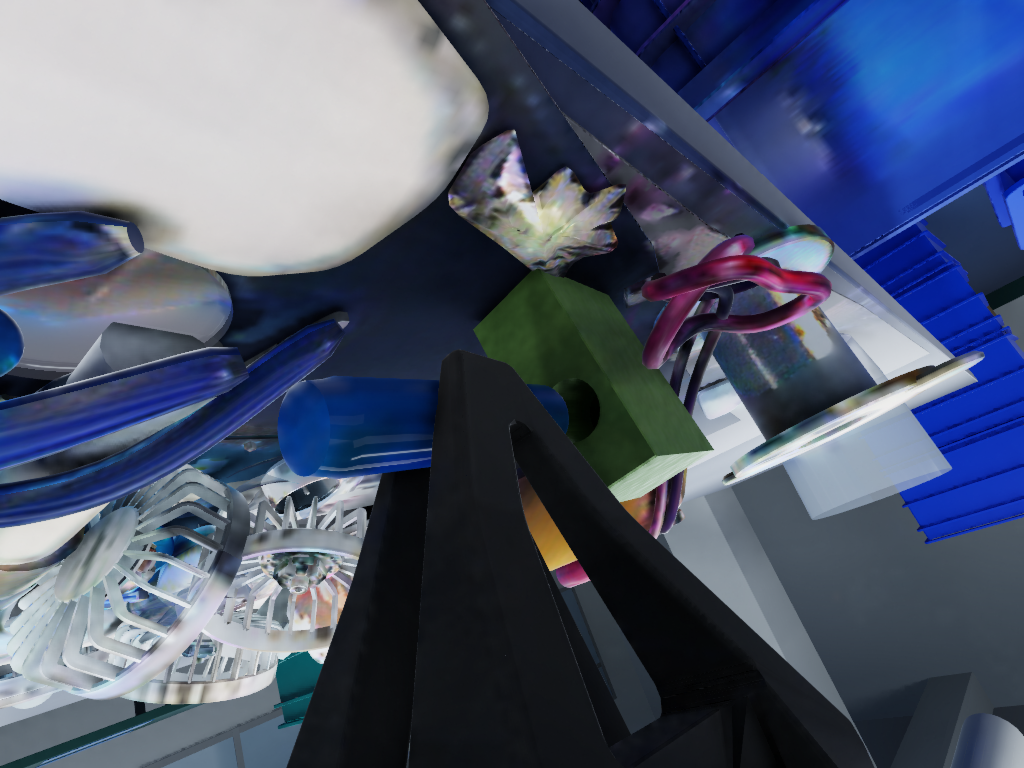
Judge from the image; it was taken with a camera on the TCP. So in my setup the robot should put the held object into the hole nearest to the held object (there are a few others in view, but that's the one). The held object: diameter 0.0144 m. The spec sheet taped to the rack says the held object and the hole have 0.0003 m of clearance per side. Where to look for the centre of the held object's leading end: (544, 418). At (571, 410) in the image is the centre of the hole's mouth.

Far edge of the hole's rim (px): (544, 409)
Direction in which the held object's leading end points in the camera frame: [0.62, 0.02, 0.79]
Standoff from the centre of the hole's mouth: 12.5 mm
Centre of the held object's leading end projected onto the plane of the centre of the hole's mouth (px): (574, 418)
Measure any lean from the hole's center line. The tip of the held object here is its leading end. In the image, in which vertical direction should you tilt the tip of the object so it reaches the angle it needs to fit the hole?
Down
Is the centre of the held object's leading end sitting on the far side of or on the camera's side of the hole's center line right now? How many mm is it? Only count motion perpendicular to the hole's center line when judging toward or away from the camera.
0.9 mm to the camera's side
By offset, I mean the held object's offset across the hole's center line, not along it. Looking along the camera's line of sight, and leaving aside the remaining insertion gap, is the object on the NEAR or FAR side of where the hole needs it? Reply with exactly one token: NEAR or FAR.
NEAR
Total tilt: 2.5°
